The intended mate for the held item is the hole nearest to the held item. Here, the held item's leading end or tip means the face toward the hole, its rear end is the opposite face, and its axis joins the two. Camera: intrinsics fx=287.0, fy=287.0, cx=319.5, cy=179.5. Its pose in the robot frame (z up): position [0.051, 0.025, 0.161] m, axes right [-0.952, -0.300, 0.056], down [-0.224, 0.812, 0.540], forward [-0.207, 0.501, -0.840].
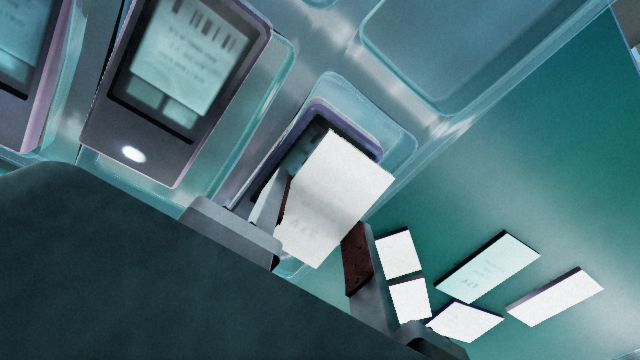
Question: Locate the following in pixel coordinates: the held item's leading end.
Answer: [321, 202]

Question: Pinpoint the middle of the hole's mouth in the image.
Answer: [310, 179]

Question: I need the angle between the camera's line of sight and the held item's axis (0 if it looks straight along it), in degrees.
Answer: 26 degrees

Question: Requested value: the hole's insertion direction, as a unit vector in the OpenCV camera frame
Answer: [-0.06, -0.54, 0.84]

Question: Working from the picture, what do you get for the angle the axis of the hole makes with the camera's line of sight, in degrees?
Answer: 33 degrees

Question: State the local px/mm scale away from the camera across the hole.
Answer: 1.4

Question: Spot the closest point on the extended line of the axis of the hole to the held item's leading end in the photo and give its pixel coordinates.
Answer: [312, 201]

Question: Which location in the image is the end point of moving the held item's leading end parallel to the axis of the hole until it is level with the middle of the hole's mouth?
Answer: [319, 180]

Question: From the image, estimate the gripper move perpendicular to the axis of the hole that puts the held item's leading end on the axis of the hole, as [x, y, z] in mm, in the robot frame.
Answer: [5.2, 0.8, 0.0]

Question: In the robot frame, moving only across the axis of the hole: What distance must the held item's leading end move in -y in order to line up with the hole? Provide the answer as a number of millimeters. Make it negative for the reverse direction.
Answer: -0.8

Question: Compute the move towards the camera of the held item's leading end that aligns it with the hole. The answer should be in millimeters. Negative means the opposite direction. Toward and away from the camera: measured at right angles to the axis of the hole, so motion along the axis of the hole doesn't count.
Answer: +1.1

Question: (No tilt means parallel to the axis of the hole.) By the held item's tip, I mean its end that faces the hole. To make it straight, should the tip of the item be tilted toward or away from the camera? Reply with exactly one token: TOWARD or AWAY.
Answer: TOWARD

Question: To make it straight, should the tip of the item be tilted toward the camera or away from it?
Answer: The tip should be tilted 11° toward the camera.

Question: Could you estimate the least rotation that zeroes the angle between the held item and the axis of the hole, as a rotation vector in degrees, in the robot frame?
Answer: [-11, -3, 0]

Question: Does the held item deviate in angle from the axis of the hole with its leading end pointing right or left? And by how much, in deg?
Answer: left, 1 degree
